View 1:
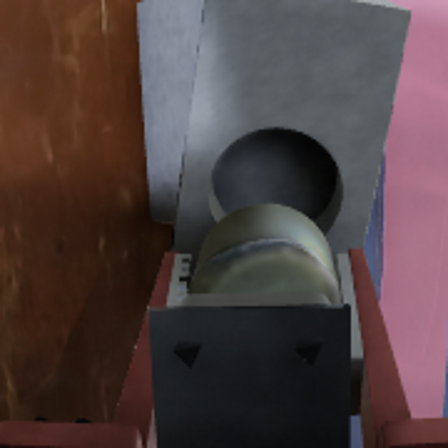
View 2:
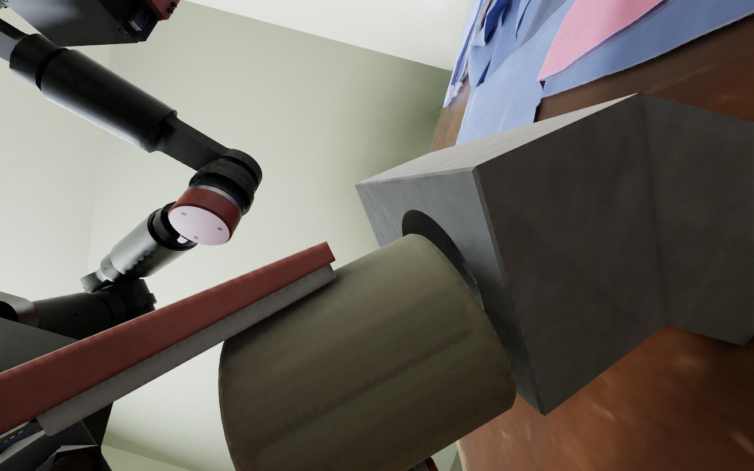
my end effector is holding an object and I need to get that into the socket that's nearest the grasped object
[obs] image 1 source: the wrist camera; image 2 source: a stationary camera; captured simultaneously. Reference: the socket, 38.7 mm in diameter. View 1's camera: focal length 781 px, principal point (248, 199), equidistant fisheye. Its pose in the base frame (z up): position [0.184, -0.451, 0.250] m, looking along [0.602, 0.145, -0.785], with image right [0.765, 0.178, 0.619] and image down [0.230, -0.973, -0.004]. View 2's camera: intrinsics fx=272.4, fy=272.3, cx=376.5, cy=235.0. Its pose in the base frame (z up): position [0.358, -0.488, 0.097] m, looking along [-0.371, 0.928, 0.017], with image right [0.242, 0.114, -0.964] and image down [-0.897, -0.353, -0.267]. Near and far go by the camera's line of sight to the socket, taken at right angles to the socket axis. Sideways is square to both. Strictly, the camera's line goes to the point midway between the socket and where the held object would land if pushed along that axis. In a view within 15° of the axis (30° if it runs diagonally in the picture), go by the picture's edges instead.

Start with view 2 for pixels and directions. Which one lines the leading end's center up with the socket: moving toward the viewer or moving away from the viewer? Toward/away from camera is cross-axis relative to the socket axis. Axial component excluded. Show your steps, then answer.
View 2: leading end at (454, 310), socket at (436, 271)
View 1: leading end at (265, 266), socket at (275, 193)
Let g be the gap along the axis, d the offset away from view 2's camera, and s the offset downward in view 2
s ≈ 10.2 mm
In view 2 it looks 0.8 mm out along the axis: 0.94 g + 0.35 d - 0.02 s = 0.8
In view 1 it looks 20.8 mm out along the axis: 0.32 g - 0.9 d + 0.31 s = 20.8
Solving: g = 7.4 mm, d = -17.0 mm
Answer: away
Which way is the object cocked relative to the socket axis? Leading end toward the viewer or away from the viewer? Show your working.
Leading end at (454, 310)
30 mm back along its center line: (326, 378)
If it were straight, that would be at (325, 385)
The difference has a component of 3.1 px away from the viewer
At about 0.94 px/mm, that's 3.1 / 0.94 = 3.3 mm
Its rear end leans asin(3.3 / 30) = 6° that way, so its leading end points toward the viewer
Answer: toward
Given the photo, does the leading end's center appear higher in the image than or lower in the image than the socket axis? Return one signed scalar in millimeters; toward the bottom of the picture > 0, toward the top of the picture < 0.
10.2
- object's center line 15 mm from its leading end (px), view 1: (265, 283)
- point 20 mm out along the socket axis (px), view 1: (277, 217)
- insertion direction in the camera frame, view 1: [0.01, -0.32, 0.95]
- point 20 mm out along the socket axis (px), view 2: (375, 303)
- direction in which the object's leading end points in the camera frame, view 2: [0.90, -0.43, 0.11]
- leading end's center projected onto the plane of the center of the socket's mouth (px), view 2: (481, 294)
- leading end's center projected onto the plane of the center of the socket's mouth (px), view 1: (265, 256)
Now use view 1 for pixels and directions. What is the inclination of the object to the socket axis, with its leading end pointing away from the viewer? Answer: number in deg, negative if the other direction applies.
6
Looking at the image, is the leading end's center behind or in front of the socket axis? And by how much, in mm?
19.5 mm behind
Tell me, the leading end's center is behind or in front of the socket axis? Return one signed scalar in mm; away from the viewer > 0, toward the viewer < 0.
19.5
